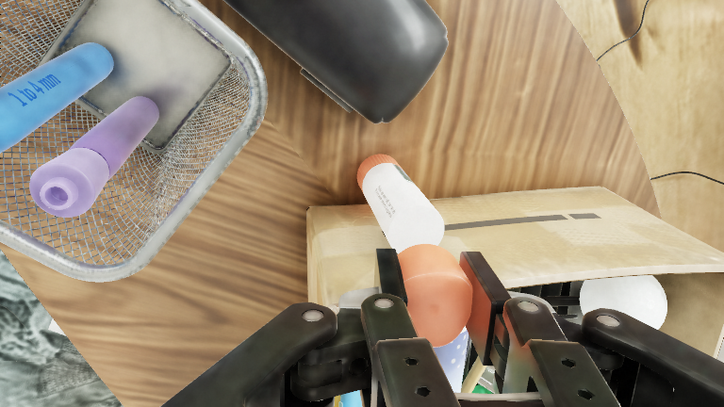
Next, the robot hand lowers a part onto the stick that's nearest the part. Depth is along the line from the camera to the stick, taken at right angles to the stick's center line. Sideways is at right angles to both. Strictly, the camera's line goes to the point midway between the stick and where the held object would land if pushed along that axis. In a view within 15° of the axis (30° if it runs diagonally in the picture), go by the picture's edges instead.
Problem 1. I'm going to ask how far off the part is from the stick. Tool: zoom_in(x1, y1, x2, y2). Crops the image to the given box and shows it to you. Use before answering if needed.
zoom_in(310, 190, 500, 380)
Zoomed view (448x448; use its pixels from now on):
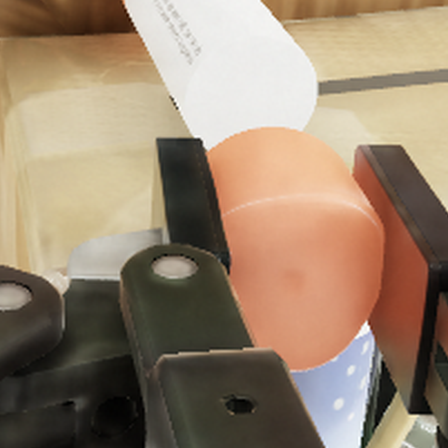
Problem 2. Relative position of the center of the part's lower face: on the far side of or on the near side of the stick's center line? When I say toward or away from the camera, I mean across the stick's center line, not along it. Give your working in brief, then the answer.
Leading end at (269, 210), stick at (251, 99)
Gap along the axis ≈ 39.3 mm
Pushed straight on, it lands at (206, 101)
Its miss has a component of 21.9 px to the near side
Scale that way ≈ 4.58 px/mm
Offset = 21.9 / 4.58 = 4.8 mm
=> near side
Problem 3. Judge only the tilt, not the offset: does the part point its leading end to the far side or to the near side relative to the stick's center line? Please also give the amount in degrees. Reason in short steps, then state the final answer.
If it were straight, the part would be seen about 36° from end-on
It's seen about 24° from end-on
Its back end leans 36 - 24 = 12° to the near side, so its leading end points to the far side
=> far side, 12°
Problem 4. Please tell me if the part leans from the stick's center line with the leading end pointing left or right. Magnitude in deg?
right, 4°
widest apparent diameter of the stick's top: 139 px
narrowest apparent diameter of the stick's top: 118 px
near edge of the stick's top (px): (219, 46)
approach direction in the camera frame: [-0.18, -0.38, 0.91]
